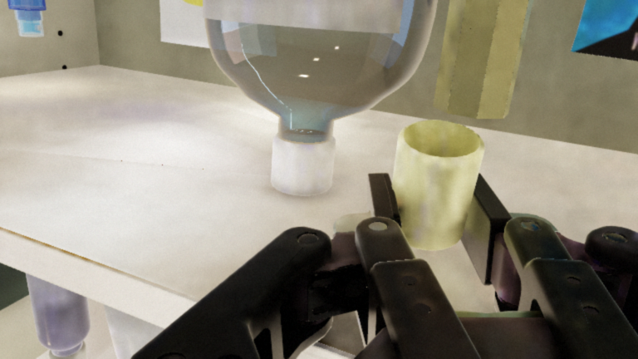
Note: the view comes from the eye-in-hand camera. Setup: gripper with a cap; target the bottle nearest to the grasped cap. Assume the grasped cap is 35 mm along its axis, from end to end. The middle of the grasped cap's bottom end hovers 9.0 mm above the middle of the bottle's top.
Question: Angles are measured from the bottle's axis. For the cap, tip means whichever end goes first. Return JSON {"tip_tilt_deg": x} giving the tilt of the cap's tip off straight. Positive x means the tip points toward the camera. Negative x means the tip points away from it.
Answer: {"tip_tilt_deg": 14}
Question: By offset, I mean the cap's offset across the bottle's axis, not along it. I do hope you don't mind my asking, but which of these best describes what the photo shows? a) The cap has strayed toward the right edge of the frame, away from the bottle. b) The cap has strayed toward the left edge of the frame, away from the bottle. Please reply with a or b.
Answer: b
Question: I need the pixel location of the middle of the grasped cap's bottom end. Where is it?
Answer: (441, 137)
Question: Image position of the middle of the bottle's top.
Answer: (470, 110)
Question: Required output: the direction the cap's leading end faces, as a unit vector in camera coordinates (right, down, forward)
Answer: [-0.01, -0.82, -0.57]
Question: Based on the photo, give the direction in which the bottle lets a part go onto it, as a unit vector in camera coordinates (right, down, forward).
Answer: [0.07, -0.93, -0.36]
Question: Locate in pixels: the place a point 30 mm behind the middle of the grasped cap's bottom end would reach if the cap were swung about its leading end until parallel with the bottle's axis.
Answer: (425, 229)
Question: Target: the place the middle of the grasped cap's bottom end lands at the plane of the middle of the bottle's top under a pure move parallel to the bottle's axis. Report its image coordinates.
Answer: (446, 107)
